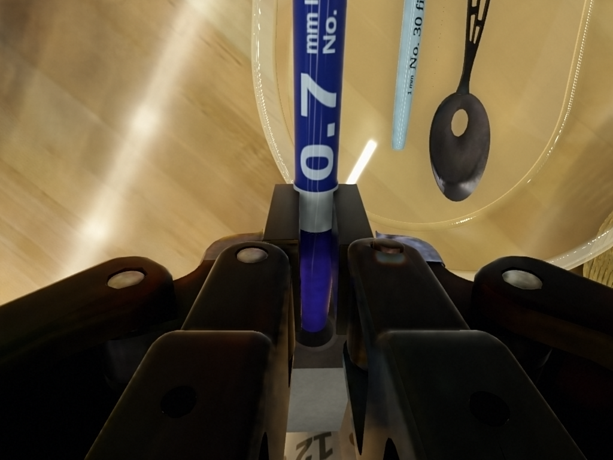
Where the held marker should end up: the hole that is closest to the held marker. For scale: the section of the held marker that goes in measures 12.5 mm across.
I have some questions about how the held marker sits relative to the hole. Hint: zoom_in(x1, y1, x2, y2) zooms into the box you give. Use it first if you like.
zoom_in(240, 190, 390, 340)
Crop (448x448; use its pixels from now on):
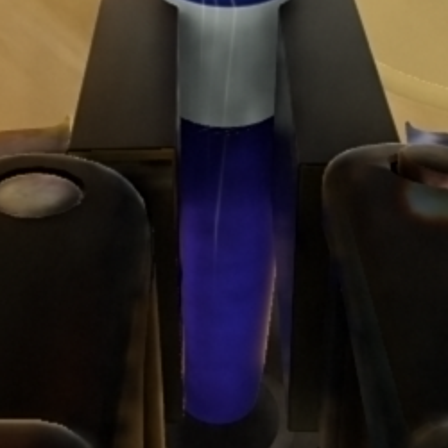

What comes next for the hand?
Tilt the held marker's tail end 4 degrees right, pivoting on its leading end. Then guide it straight in.

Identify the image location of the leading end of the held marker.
(218, 391)

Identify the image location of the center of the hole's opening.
(215, 413)

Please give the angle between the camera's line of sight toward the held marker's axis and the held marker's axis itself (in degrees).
40 degrees

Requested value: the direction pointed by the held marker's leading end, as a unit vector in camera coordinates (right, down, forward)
[0.00, 0.81, 0.58]

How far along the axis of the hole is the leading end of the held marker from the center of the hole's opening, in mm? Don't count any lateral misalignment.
3 mm

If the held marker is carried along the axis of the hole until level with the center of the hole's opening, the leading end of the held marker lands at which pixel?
(216, 408)

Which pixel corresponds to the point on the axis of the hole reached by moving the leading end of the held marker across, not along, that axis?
(217, 396)

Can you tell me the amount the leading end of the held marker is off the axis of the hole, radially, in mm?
1 mm
